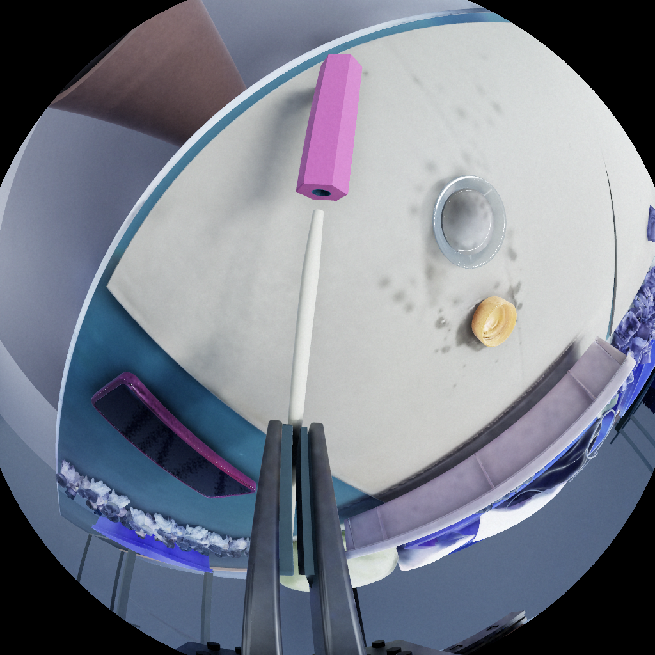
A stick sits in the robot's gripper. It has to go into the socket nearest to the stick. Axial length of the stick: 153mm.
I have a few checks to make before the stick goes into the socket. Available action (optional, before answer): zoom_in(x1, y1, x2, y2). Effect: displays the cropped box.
zoom_in(260, 150, 390, 280)
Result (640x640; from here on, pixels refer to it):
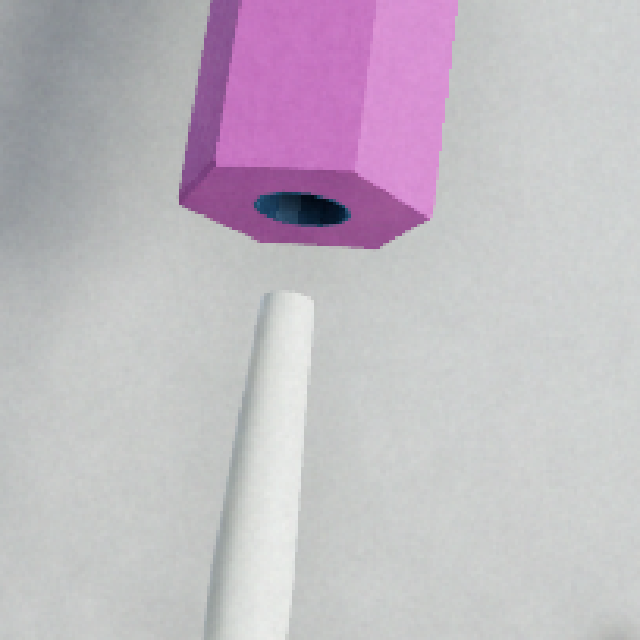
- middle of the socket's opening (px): (302, 209)
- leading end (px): (288, 295)
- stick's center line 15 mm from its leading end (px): (257, 529)
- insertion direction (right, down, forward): [0.12, -0.98, -0.19]
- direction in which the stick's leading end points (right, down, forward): [0.12, -0.99, -0.10]
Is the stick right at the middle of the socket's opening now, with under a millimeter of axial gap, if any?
no
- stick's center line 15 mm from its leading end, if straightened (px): (258, 532)
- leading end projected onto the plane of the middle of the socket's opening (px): (299, 211)
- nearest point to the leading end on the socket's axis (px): (291, 293)
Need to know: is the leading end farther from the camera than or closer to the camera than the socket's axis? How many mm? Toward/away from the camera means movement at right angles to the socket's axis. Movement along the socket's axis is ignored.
0 mm
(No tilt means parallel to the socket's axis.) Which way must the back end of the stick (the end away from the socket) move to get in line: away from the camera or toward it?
Away from the camera
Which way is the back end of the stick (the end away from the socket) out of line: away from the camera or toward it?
Toward it
